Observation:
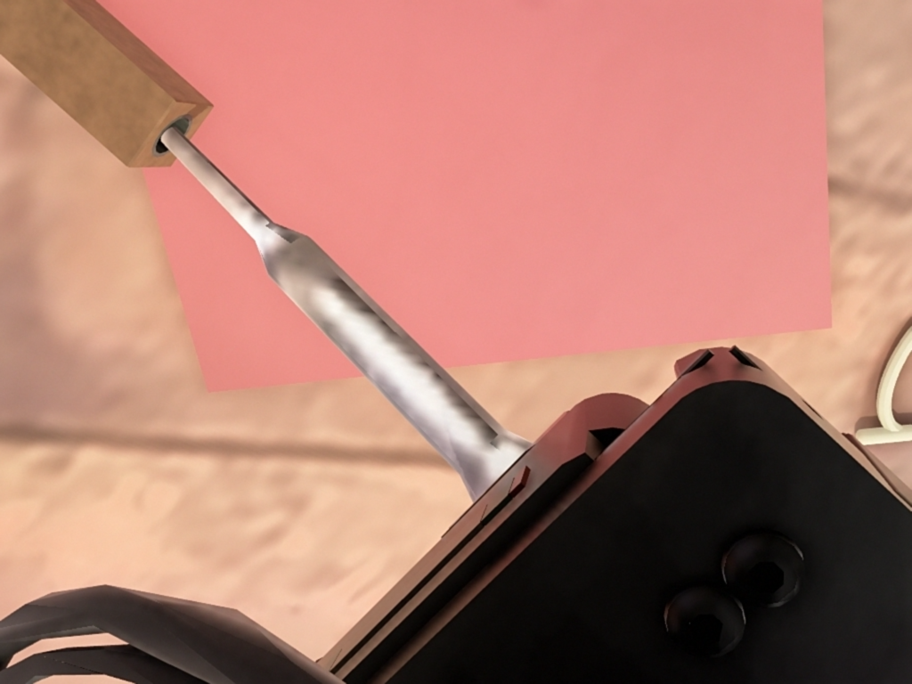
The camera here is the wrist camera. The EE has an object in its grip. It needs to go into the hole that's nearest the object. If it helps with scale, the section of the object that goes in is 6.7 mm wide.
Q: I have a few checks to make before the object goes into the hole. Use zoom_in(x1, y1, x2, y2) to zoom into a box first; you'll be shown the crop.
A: zoom_in(110, 80, 270, 240)
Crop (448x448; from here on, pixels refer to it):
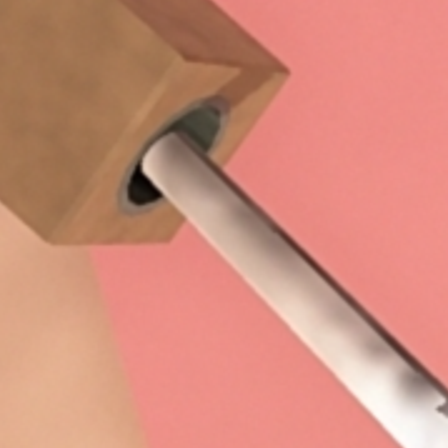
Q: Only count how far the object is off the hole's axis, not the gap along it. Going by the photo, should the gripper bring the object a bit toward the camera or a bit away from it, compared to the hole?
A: A bit away from the camera, 3 mm.
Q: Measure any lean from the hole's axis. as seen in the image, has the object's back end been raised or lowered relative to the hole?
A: it's been lowered.
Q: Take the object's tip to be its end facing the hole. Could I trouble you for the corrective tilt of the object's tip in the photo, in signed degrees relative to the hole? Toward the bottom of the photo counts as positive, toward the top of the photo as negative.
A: +4°
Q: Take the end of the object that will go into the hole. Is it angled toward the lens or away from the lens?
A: Away from the lens
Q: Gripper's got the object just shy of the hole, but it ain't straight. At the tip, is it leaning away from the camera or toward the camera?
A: Away
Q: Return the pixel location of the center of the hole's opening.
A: (174, 156)
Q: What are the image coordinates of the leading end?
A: (165, 153)
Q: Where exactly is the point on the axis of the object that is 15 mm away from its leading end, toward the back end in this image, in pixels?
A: (307, 297)
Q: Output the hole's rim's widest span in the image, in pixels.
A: 127
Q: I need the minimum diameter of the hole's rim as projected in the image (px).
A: 49
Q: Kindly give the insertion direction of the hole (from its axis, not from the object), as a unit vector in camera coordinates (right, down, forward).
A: [-0.75, -0.66, 0.01]
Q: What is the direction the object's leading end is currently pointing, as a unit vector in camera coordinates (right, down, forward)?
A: [-0.70, -0.70, 0.13]
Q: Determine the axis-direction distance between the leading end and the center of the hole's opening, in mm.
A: 0
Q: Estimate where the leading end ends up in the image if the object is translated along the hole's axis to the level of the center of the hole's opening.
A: (160, 149)
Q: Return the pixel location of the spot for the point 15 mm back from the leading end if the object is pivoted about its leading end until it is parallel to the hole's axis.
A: (324, 294)
